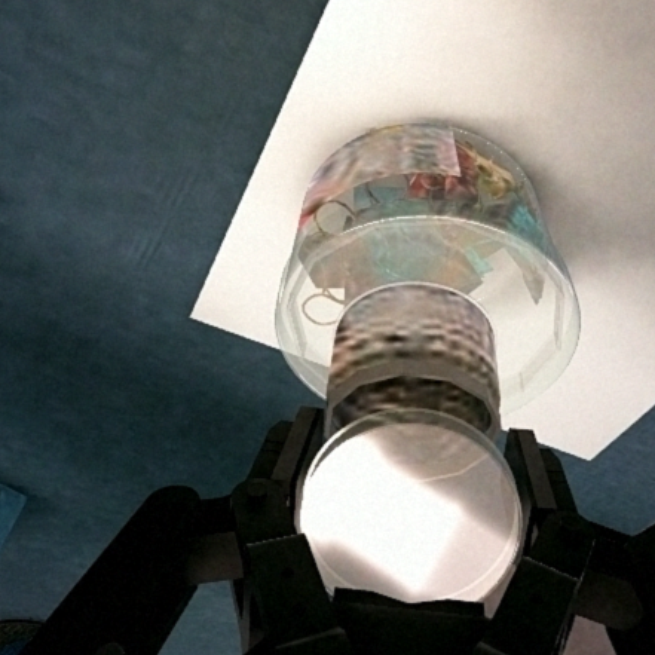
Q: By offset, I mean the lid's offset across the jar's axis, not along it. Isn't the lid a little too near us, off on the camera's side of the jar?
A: No

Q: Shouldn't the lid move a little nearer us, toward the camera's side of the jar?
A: Yes

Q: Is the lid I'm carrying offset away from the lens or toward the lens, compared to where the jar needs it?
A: It's offset away from the lens.

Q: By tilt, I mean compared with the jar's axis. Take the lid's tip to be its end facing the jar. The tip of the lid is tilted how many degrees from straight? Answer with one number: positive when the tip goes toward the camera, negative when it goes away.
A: -27°

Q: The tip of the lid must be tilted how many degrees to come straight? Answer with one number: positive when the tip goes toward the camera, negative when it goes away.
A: +27°

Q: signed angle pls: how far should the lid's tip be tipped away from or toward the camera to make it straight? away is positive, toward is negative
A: -27°
